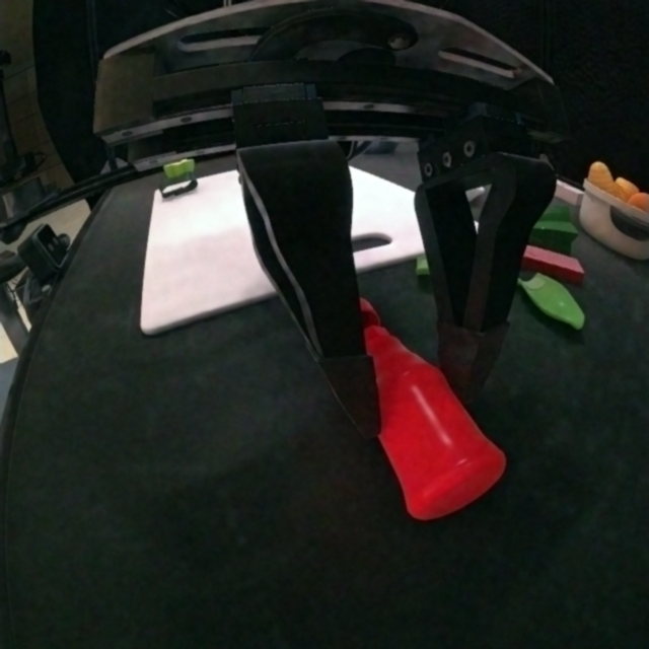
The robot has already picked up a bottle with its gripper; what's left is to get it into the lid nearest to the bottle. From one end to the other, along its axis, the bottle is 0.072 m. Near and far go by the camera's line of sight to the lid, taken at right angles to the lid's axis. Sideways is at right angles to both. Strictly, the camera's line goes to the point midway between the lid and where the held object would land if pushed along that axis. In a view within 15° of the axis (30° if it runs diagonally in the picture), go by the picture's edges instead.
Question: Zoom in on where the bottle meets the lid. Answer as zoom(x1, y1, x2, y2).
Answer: zoom(280, 260, 480, 460)
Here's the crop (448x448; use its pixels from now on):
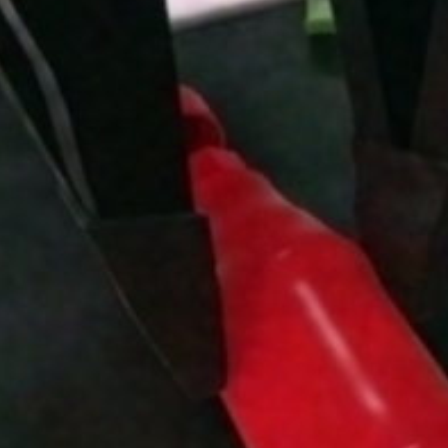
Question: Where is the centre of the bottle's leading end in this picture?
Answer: [204, 182]
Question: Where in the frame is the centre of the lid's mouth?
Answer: [178, 154]
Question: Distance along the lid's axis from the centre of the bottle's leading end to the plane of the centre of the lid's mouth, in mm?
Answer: 13 mm
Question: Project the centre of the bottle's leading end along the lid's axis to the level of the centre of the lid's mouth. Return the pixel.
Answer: [180, 145]
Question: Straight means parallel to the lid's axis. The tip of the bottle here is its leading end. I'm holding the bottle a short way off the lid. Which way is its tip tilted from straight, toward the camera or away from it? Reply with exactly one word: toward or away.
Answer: toward
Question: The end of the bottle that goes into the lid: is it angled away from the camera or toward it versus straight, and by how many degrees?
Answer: Toward the camera, 2°
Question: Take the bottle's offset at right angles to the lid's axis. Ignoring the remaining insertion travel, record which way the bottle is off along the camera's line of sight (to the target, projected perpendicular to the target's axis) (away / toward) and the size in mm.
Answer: Toward, 2 mm
